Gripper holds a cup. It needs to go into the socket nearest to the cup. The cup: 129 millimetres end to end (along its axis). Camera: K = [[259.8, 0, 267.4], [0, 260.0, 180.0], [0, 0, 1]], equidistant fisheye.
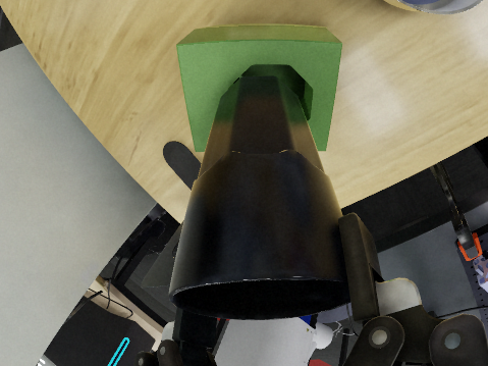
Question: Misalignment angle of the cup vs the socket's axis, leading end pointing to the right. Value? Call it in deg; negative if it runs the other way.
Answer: -2

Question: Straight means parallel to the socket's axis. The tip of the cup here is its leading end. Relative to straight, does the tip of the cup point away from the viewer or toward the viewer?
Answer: toward

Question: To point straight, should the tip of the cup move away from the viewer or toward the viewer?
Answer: away

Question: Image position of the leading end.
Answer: (259, 107)

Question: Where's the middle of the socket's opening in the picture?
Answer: (270, 103)

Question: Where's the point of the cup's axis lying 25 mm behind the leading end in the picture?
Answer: (259, 130)

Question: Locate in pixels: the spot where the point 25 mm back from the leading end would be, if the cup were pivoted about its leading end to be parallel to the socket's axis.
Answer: (258, 127)

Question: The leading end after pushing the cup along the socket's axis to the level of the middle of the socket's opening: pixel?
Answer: (259, 105)
